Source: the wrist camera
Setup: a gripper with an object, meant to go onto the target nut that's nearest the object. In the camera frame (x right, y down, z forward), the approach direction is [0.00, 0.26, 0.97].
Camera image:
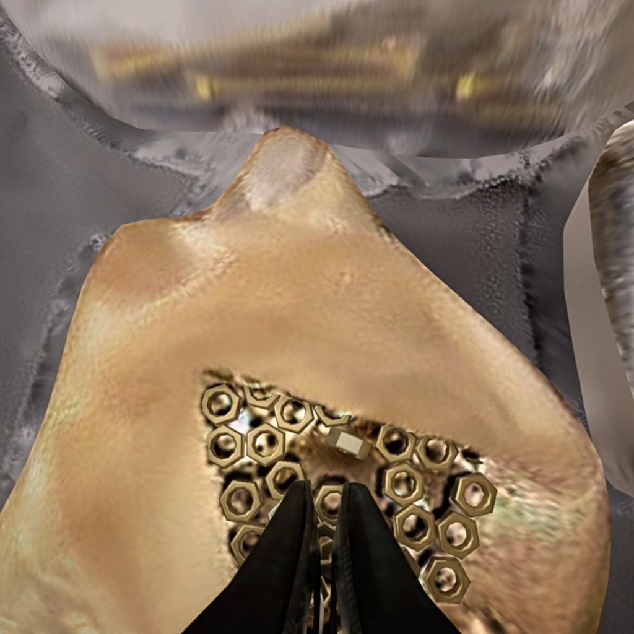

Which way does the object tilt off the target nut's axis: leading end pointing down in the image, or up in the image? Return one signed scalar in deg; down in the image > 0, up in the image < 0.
-3
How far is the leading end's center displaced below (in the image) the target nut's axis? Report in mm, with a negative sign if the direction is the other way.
-9.0
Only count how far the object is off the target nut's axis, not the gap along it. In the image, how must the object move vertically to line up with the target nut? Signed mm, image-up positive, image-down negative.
-9.0 mm
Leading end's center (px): [323, 546]
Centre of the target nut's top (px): [305, 592]
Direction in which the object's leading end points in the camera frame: [0.02, 0.21, 0.98]
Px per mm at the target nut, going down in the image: 5.7
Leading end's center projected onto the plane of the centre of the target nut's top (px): [323, 542]
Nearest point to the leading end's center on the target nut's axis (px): [304, 598]
